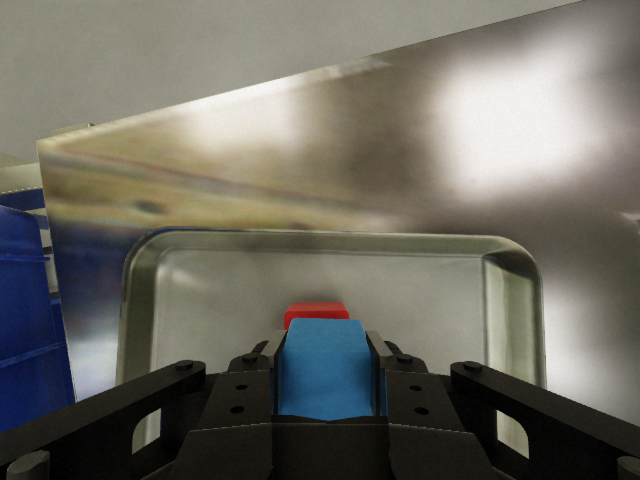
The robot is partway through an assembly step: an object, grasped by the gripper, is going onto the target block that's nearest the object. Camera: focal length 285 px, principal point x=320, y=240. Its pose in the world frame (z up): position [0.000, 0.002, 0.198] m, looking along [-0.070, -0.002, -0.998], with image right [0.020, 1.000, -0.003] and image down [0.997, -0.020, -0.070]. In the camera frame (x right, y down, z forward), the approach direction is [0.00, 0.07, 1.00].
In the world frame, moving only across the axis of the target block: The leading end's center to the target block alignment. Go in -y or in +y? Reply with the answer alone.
-y
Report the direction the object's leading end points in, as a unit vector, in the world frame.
[-0.17, 0.01, -0.99]
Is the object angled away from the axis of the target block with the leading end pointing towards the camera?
yes
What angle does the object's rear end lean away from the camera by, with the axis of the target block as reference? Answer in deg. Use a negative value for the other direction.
9.9
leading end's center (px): x=325, y=354
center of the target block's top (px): x=316, y=349
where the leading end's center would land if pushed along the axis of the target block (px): x=325, y=346
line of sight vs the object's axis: 27.7°
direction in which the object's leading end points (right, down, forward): [0.01, -0.10, 0.99]
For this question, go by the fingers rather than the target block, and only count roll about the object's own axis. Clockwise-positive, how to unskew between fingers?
-1.5°
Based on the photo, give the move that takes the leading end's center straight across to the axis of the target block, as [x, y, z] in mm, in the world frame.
[1.5, -4.5, 0.0]
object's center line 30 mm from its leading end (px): x=325, y=392
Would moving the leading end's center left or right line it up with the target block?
left
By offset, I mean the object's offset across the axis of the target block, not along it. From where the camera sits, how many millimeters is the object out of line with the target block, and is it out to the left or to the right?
4.4 mm, to the right
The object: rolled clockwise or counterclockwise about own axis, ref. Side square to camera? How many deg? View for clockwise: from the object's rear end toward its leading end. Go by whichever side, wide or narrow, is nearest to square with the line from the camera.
clockwise, 2.0°
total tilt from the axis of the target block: 9.9°
